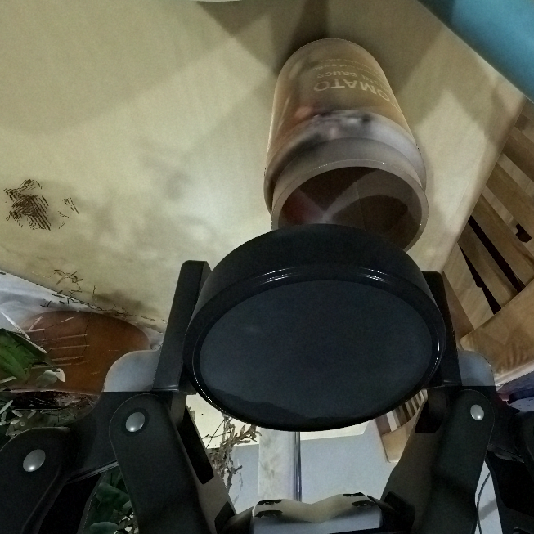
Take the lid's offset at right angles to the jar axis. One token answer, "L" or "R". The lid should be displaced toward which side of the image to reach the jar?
R
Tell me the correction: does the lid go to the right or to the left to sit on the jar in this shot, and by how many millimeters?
To the right, 15 millimeters
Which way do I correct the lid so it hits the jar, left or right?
right
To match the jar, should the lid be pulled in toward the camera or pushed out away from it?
Pushed out
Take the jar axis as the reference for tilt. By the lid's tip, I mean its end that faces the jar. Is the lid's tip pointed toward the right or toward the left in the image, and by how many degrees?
Toward the left, 1.5°
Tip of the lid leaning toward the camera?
No
